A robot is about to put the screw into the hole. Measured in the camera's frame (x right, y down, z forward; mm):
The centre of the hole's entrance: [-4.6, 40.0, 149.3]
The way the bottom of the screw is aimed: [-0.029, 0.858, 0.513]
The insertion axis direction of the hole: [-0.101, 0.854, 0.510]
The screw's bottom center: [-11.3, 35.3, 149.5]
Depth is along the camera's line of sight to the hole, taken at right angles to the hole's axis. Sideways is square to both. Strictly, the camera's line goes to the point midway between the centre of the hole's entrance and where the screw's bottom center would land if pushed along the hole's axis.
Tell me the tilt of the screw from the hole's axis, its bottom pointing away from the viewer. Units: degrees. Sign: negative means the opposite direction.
0.1
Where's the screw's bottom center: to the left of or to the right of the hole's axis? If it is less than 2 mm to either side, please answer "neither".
left
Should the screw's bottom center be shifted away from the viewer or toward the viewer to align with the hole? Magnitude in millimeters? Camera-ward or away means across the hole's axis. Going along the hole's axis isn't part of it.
toward, 2.3 mm
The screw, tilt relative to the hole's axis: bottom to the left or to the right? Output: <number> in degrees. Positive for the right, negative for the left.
4.1
